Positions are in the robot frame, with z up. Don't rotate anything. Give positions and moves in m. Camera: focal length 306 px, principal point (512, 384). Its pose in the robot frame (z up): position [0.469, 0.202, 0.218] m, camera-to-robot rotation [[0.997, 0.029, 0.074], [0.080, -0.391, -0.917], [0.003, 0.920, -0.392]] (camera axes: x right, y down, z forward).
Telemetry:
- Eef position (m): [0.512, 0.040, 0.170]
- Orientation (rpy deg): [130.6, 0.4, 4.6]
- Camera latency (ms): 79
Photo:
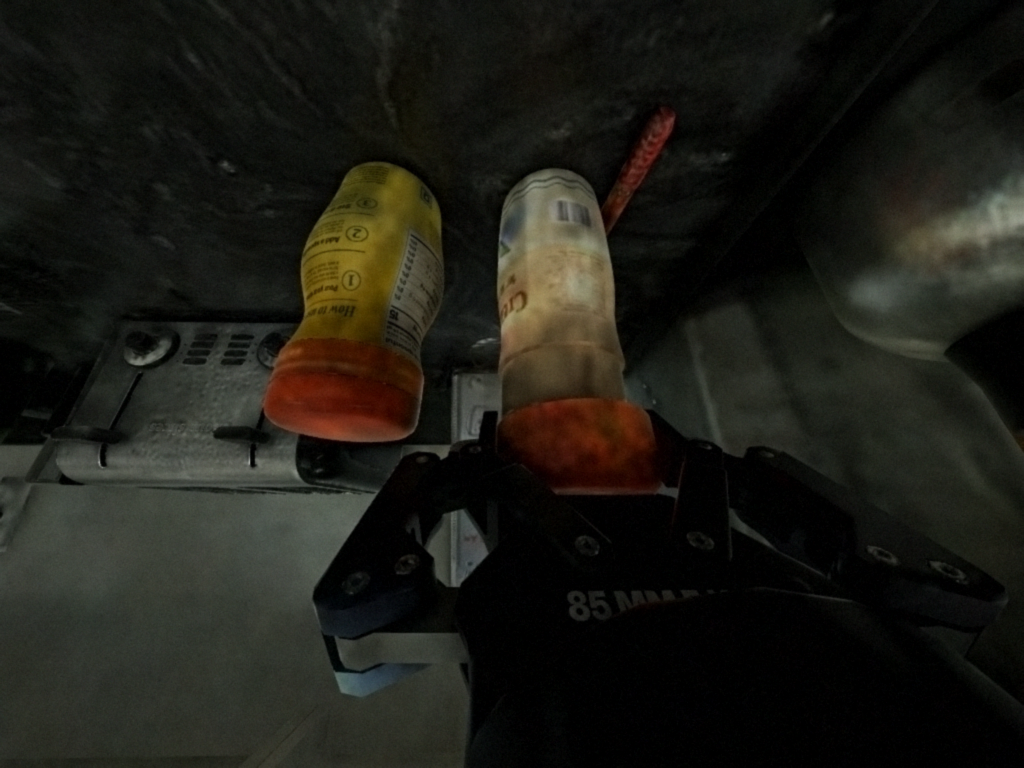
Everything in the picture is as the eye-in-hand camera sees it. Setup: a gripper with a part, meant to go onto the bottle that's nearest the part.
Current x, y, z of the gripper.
[0.512, 0.040, 0.170]
